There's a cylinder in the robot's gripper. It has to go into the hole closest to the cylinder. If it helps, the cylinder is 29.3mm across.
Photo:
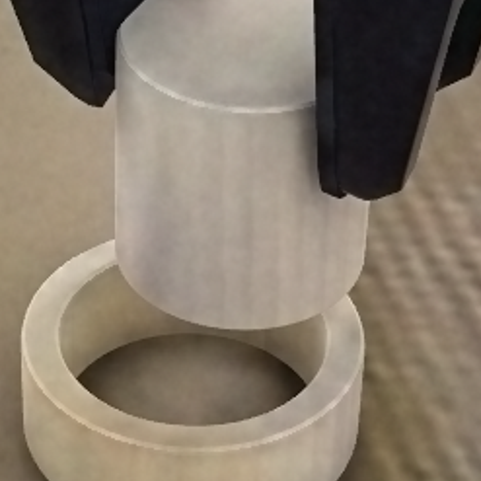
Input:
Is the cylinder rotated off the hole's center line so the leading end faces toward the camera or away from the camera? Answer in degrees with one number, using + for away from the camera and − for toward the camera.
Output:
0.5
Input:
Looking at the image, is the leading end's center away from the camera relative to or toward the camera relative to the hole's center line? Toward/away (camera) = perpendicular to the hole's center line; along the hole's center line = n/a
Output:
toward
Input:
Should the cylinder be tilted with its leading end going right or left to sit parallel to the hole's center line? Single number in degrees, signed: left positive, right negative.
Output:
-0.2
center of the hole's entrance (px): [193, 331]
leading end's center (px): [239, 249]
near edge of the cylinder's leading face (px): [237, 331]
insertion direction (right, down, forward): [0.00, 0.76, 0.65]
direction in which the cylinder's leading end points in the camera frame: [-0.01, 0.75, 0.66]
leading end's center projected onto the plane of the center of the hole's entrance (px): [235, 338]
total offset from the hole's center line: 5.3 mm
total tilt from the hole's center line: 0.6 degrees
